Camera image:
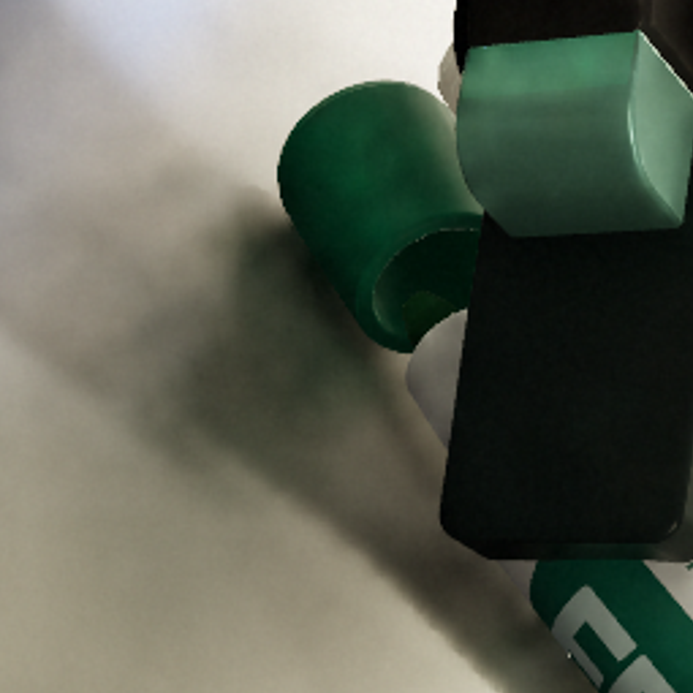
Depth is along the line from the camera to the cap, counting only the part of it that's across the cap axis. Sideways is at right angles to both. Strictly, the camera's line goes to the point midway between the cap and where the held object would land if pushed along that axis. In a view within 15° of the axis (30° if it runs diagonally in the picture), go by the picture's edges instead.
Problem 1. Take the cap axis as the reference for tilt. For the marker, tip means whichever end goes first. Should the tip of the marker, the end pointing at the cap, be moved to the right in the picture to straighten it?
Yes
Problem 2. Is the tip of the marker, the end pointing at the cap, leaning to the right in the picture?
No
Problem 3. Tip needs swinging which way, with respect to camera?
Away from the camera.
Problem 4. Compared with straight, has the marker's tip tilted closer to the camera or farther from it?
Closer to the camera.
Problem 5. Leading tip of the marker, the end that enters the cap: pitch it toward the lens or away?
Away
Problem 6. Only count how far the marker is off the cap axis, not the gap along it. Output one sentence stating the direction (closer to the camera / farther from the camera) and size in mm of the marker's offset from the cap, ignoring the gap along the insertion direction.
The marker is 3 mm closer to the camera.
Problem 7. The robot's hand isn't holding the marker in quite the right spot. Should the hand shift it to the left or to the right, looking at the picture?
It should shift it to the right.
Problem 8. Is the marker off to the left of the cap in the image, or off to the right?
It's off to the left.
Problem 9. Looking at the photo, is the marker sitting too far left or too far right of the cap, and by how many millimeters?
Too far left, 3 mm
